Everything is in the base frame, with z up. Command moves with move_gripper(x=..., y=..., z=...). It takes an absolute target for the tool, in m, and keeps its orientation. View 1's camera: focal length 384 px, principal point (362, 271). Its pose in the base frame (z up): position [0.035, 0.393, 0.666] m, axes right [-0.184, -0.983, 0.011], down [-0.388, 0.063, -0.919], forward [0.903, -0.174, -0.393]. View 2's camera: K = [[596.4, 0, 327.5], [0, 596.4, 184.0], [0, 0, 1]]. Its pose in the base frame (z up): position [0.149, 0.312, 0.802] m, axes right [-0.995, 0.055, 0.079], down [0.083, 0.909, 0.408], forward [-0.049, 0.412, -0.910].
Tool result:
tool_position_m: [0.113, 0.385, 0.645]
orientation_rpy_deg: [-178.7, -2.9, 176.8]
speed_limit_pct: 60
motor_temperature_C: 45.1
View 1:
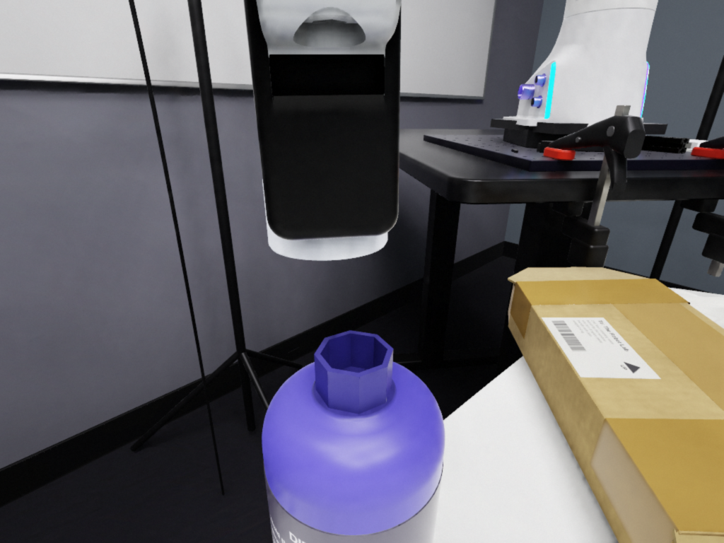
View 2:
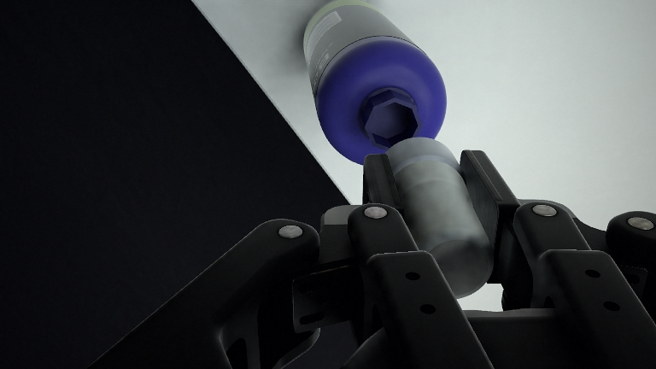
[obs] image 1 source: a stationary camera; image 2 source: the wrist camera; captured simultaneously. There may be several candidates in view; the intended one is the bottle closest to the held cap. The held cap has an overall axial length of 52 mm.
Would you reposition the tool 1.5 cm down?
move_gripper(x=0.113, y=0.385, z=0.630)

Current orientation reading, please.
[-178.7, -2.9, 176.8]

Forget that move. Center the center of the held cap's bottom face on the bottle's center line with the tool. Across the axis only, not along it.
move_gripper(x=0.115, y=0.379, z=0.645)
